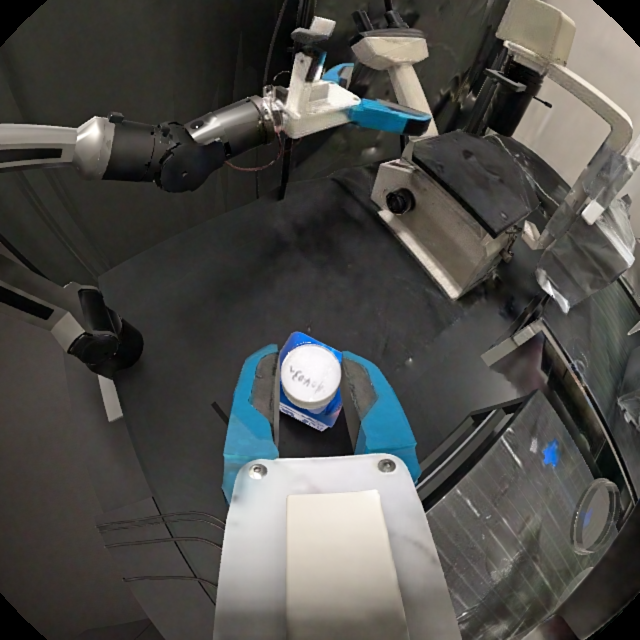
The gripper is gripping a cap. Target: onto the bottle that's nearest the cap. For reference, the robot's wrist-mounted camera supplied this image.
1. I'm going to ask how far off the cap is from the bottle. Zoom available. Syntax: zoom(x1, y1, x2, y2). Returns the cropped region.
zoom(240, 350, 390, 500)
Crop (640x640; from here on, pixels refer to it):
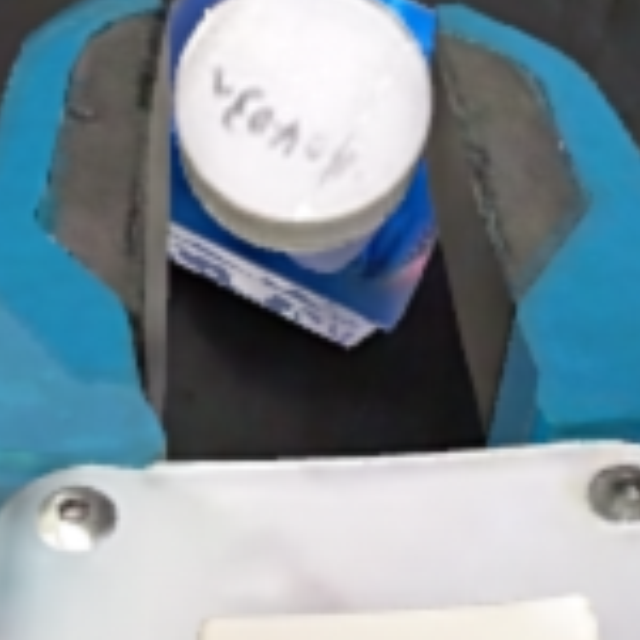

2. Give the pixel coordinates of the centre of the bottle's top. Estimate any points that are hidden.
(289, 51)

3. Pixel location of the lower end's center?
(300, 131)

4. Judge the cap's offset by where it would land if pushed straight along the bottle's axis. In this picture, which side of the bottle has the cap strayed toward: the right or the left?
It has strayed toward the right.

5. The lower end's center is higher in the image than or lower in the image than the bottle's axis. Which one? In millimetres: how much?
Lower, 15.5 mm

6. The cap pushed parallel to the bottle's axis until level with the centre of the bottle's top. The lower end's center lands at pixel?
(300, 138)

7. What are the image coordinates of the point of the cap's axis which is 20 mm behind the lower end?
(302, 102)

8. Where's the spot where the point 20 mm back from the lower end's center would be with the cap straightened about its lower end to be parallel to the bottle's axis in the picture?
(302, 104)

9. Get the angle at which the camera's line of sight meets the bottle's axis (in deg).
16°

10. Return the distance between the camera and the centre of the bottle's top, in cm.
21.5 cm

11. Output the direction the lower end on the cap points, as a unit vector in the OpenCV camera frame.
[-0.04, 0.42, 0.90]
